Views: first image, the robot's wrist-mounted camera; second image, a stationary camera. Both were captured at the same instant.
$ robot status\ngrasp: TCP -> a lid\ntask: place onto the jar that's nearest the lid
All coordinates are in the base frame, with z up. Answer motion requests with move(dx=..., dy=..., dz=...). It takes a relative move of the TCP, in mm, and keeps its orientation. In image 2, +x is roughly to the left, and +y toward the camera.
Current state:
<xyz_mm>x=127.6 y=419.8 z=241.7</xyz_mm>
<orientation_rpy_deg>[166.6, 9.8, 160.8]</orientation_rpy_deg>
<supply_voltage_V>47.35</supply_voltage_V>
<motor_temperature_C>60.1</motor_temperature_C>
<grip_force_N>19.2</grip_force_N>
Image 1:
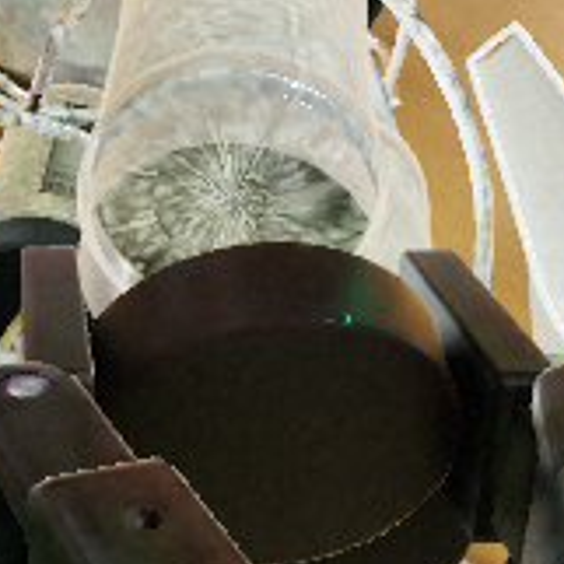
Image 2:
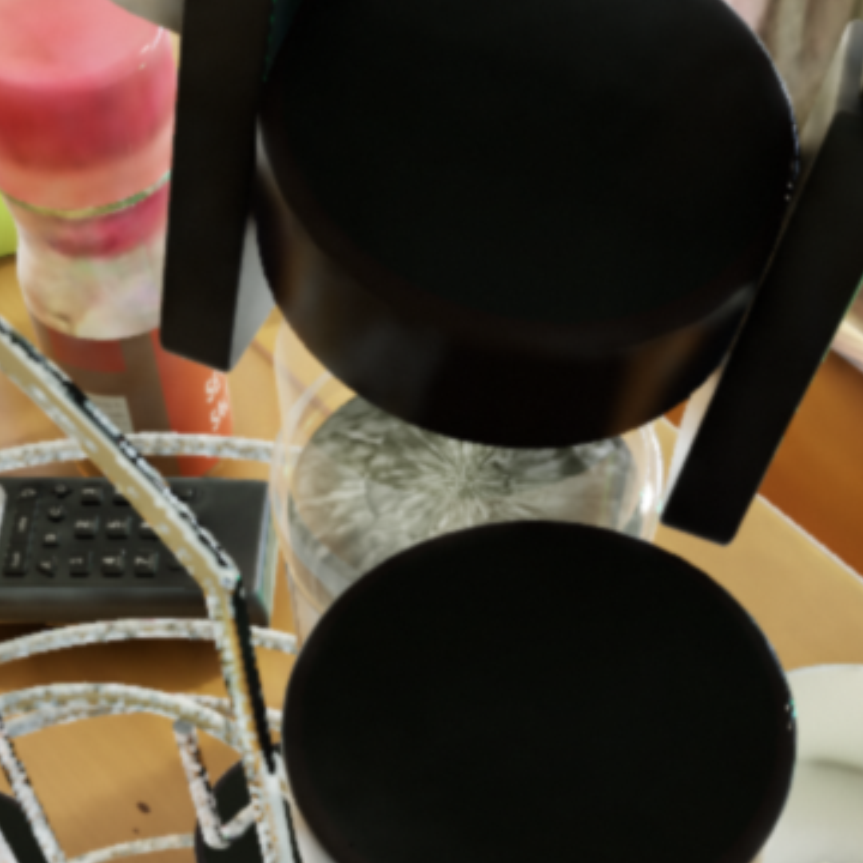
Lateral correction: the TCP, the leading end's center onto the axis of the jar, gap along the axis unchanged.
move(dx=2.8, dy=-4.6, dz=0.0)
